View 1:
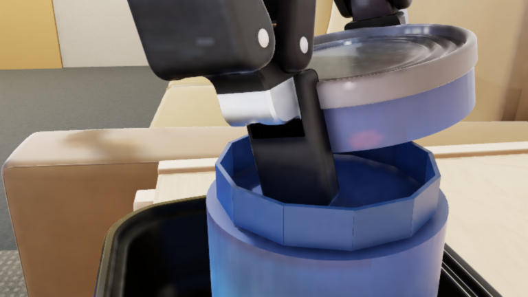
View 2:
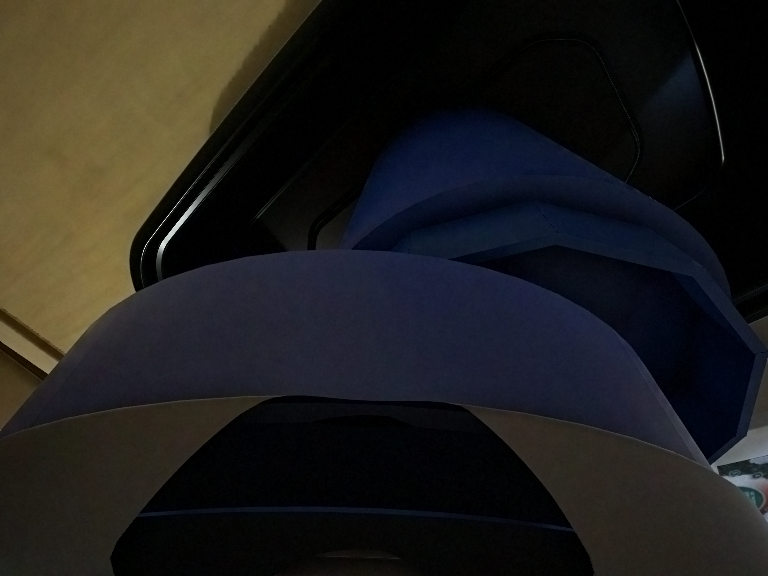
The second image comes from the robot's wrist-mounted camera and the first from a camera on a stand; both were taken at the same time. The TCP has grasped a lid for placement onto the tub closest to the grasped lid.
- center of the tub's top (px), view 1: (326, 157)
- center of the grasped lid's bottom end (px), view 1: (356, 108)
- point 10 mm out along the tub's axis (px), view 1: (327, 125)
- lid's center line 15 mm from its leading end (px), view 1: (350, 64)
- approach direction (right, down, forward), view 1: [0.01, 0.93, 0.38]
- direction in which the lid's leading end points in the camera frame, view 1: [0.18, 0.92, 0.36]
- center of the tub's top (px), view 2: (517, 429)
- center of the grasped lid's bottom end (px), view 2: (362, 465)
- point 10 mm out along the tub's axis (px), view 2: (534, 492)
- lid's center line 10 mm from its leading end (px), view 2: (358, 551)
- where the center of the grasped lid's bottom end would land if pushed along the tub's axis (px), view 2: (369, 414)
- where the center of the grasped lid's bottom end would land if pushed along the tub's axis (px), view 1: (354, 133)
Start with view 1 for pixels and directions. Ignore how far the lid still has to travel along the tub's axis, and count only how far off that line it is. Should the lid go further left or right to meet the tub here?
left
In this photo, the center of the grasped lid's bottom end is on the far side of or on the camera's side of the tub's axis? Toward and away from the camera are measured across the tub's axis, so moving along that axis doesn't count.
far side
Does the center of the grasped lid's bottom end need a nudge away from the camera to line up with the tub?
no
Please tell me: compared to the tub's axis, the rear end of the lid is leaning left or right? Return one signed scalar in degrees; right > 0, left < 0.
-10
